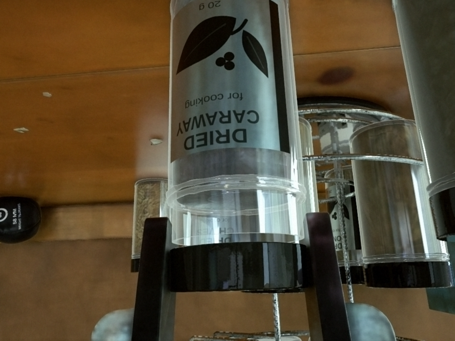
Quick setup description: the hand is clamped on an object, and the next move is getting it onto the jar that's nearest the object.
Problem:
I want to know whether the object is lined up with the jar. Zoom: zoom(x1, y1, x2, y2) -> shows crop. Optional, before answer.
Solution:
zoom(130, 91, 380, 341)
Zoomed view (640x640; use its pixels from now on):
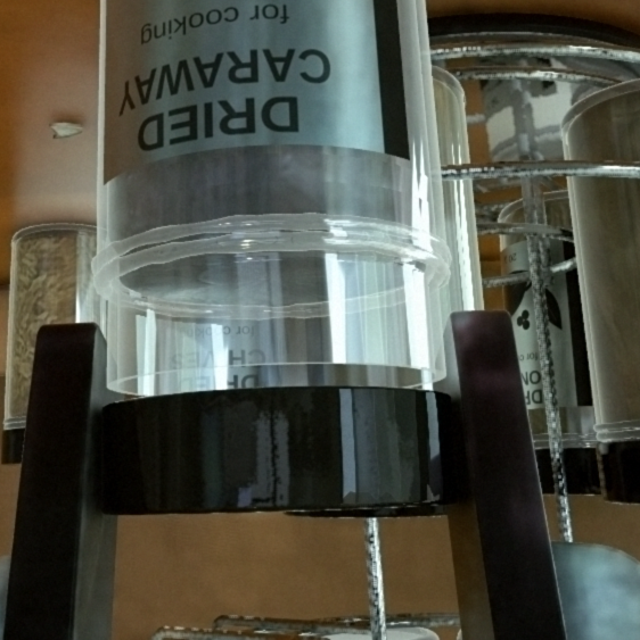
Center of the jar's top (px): (275, 383)
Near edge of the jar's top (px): (275, 362)
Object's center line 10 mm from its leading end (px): (279, 487)
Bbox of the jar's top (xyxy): [106, 362, 446, 399]
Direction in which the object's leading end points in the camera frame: [-0.03, -0.95, 0.30]
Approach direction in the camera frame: [-0.03, -0.96, 0.29]
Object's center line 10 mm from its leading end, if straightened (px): (279, 487)
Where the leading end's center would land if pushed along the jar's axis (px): (275, 390)

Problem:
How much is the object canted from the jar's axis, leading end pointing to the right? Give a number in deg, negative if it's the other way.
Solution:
0

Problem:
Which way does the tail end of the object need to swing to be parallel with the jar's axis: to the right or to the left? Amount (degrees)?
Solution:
0°

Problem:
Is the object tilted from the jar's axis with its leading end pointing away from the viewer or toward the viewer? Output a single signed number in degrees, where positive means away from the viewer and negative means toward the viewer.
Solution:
0

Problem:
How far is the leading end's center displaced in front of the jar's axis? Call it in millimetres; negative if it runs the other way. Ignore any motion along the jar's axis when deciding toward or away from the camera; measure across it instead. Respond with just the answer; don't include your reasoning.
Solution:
-8.5
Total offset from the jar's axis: 8.5 mm
